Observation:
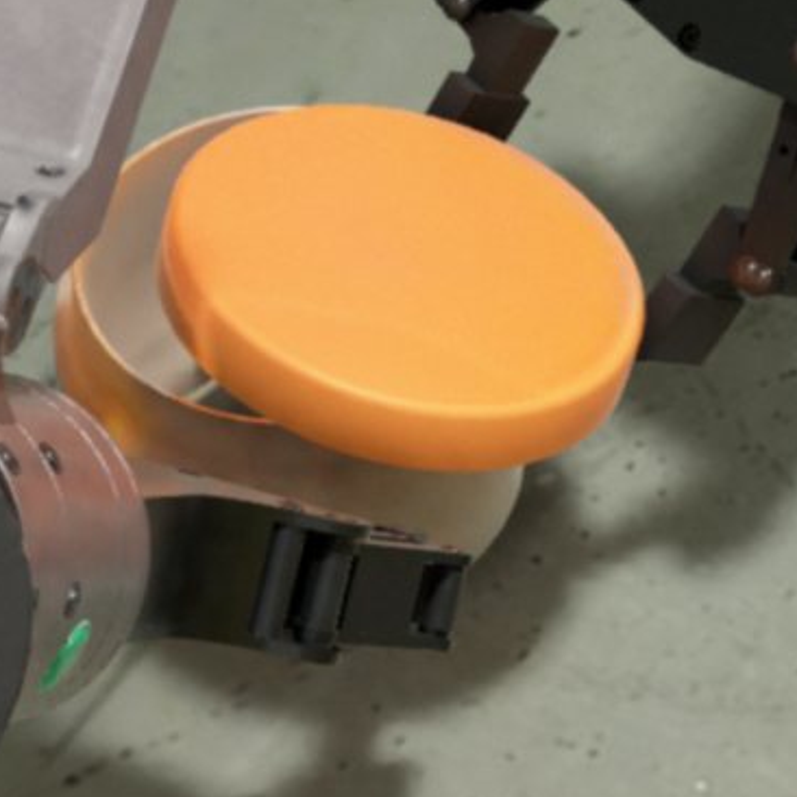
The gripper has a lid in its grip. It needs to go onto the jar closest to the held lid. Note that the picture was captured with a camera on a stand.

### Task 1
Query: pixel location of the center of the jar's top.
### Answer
[289, 262]
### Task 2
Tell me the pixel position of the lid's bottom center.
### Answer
[393, 308]
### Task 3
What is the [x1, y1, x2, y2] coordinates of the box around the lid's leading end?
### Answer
[156, 156, 628, 471]
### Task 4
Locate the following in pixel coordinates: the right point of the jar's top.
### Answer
[510, 261]
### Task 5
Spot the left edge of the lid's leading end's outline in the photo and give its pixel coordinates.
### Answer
[154, 264]
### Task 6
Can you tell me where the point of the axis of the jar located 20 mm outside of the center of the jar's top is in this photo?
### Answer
[288, 190]
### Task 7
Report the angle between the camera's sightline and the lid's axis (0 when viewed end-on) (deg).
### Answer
53°
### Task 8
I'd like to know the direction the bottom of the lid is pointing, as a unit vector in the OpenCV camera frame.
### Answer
[-0.25, 0.76, 0.60]
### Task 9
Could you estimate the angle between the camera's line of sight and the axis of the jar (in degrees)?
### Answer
43°
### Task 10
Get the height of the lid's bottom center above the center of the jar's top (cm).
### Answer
1.37 cm
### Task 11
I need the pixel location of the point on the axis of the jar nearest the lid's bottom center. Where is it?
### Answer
[289, 213]
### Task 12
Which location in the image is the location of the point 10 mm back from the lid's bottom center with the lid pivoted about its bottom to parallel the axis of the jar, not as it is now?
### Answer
[393, 272]
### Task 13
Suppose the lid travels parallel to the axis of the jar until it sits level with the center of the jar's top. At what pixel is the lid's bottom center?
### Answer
[393, 358]
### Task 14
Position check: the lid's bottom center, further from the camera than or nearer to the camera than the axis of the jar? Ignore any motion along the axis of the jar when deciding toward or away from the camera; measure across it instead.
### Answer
Nearer
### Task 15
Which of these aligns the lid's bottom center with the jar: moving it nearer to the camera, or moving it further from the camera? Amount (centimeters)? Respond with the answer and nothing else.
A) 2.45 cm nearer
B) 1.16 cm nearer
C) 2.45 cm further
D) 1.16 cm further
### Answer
C
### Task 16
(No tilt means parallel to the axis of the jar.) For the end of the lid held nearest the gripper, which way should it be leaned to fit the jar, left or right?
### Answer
left
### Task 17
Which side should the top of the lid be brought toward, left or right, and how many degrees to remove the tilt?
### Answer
Left, 14°
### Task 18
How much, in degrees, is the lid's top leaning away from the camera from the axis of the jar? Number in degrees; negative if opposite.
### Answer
9
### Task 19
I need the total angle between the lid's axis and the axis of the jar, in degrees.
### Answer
16°
